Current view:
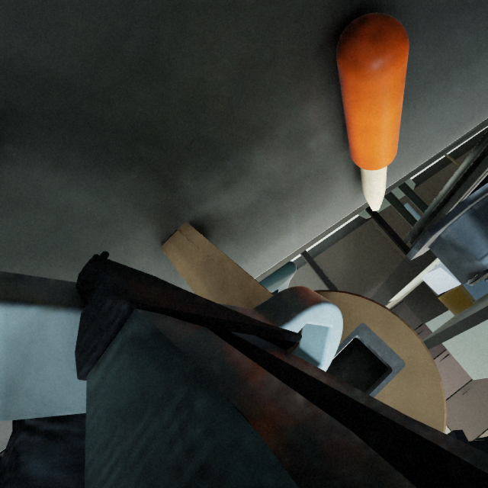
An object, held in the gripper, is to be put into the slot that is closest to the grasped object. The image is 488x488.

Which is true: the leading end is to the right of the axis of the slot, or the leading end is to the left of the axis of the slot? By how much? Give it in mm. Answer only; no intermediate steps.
left, 2 mm
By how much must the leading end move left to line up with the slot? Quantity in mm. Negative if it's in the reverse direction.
-2
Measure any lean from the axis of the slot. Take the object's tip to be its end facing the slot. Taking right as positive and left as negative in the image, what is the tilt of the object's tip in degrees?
26°
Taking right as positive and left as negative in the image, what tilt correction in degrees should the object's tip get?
-26°
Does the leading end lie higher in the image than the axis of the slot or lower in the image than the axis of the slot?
higher
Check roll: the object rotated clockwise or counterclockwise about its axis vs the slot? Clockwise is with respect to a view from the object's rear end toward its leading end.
counterclockwise
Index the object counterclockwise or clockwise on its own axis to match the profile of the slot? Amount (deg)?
clockwise, 13 degrees
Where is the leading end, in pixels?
(319, 353)
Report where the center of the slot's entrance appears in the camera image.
(327, 399)
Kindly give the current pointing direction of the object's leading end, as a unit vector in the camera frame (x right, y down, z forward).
[0.62, 0.20, 0.76]
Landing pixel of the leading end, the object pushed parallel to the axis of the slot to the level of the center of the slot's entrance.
(319, 353)
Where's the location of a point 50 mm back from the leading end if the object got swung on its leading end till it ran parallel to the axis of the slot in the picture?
(306, 351)
